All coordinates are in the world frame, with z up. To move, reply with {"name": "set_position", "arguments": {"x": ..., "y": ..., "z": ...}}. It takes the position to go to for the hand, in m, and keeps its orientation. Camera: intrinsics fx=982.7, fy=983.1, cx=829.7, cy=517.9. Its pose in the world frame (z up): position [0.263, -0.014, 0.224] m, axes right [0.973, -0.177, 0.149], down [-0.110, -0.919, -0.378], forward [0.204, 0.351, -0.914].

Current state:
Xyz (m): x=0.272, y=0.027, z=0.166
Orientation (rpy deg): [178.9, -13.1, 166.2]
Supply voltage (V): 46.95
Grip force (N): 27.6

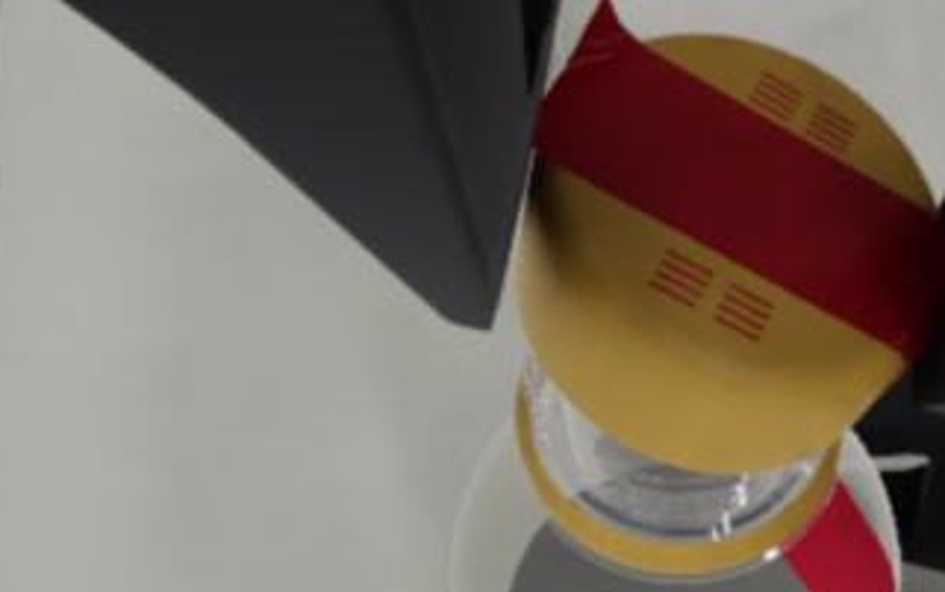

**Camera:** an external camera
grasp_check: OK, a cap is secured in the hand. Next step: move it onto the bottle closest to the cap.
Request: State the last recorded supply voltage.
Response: 46.95 V
